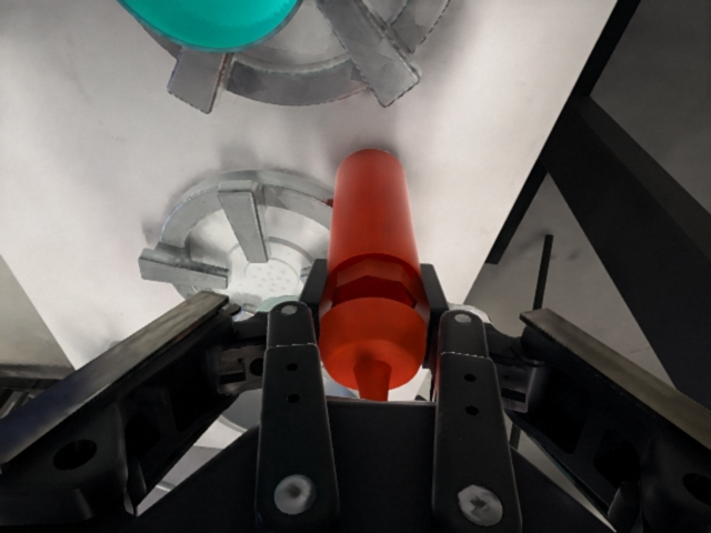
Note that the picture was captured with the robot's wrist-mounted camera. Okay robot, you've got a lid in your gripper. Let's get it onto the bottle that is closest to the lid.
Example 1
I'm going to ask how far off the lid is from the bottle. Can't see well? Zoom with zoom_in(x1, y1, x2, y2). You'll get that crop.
zoom_in(230, 210, 460, 440)
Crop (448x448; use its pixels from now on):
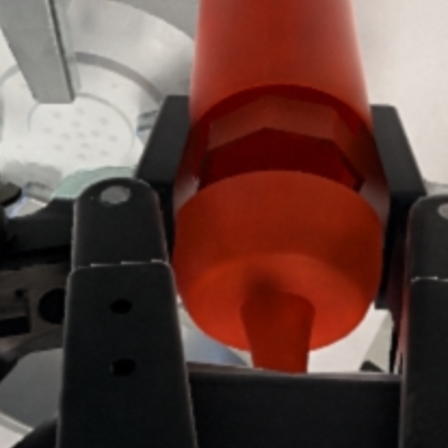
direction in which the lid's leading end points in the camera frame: [0.04, -0.68, 0.74]
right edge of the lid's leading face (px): x=383, y=244
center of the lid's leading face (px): x=276, y=242
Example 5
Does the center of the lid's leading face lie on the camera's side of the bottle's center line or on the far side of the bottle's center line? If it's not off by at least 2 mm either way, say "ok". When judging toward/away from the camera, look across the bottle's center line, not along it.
ok
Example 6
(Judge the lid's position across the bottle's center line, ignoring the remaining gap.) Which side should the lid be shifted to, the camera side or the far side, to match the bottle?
The camera side, 1.6 mm.
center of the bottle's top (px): x=278, y=187
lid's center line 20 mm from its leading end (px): x=275, y=351
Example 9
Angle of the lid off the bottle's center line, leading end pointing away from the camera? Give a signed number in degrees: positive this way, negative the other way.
1.1
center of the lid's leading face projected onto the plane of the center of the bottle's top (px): x=277, y=192
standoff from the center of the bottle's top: 10.6 mm
